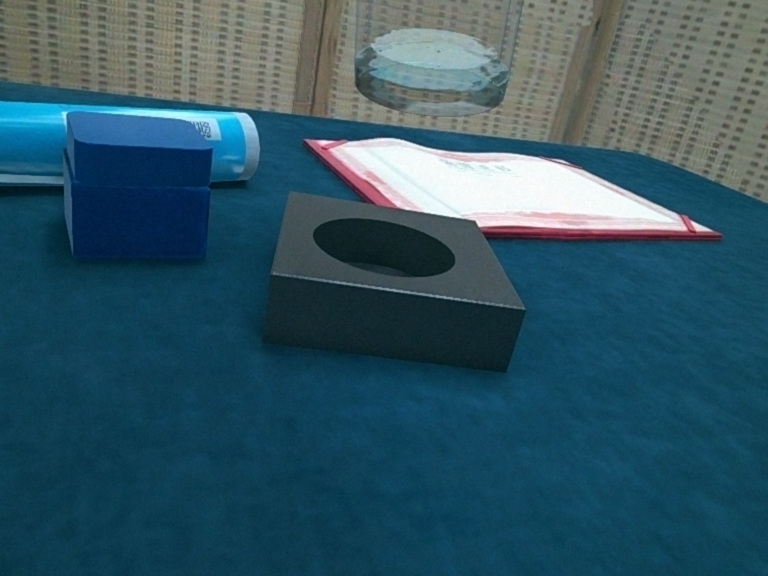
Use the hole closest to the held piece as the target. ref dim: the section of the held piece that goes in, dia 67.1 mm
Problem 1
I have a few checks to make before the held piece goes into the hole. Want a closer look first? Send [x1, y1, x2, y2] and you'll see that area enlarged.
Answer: [130, 0, 590, 460]
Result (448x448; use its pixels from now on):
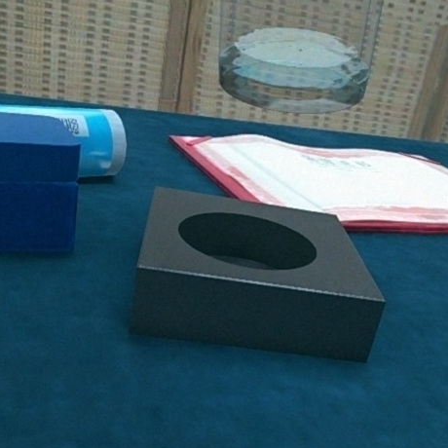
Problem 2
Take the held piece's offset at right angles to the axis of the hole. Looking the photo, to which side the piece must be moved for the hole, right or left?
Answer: Left
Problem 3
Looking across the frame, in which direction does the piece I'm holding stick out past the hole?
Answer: To the right.
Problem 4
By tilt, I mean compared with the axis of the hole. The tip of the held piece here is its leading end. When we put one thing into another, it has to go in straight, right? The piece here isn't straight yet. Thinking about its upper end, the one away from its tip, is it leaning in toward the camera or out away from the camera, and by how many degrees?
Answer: In toward the camera, 13 degrees.
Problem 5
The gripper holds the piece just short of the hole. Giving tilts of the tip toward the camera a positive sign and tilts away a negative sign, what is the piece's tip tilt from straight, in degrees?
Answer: -13°
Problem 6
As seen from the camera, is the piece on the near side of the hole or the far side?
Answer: far
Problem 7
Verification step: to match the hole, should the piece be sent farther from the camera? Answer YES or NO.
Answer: NO
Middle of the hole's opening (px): x=248, y=238
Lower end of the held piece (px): x=291, y=85
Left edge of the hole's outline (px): x=179, y=224
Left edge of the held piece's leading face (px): x=219, y=76
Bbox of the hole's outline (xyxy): [178, 212, 316, 270]
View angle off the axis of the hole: 69°
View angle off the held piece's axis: 70°
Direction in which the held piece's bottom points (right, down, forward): [-0.07, 0.79, 0.61]
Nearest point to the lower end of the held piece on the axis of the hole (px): x=279, y=84
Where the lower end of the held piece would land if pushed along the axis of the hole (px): x=259, y=237
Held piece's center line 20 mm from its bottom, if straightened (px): x=301, y=38
